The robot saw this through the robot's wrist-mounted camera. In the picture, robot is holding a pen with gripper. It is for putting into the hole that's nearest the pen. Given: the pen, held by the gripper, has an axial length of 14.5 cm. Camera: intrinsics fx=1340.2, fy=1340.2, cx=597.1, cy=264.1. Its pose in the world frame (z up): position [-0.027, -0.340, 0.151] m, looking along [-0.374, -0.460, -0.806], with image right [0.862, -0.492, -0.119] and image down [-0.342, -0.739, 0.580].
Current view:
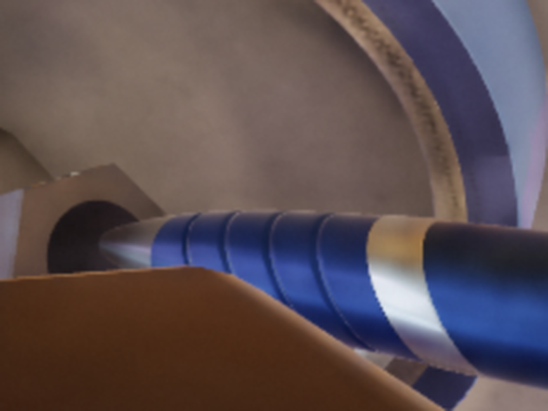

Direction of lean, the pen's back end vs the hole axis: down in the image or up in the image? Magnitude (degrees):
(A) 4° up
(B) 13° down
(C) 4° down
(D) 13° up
B

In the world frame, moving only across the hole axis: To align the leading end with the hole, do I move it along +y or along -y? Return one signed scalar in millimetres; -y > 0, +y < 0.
+1.0

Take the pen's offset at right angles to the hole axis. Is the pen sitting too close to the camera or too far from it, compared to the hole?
Too far

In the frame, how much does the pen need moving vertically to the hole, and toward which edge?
1.7 mm, toward the bottom edge

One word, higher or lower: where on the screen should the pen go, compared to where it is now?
lower

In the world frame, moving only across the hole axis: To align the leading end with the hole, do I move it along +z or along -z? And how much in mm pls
+z, 1.6 mm

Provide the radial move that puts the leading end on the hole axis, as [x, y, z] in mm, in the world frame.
[-0.5, -1.0, 1.6]

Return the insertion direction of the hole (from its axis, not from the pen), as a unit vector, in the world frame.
[-0.95, 0.00, -0.30]

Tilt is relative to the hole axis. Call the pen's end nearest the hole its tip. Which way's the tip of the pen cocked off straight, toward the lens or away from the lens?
Away

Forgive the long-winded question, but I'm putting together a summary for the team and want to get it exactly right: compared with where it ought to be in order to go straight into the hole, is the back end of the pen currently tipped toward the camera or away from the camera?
Toward
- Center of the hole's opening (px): [103, 262]
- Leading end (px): [110, 243]
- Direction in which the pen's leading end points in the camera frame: [-0.78, -0.10, 0.62]

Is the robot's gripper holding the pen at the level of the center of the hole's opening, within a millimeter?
Yes
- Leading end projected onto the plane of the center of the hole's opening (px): [106, 245]
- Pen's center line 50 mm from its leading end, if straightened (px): [456, 147]
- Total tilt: 14°
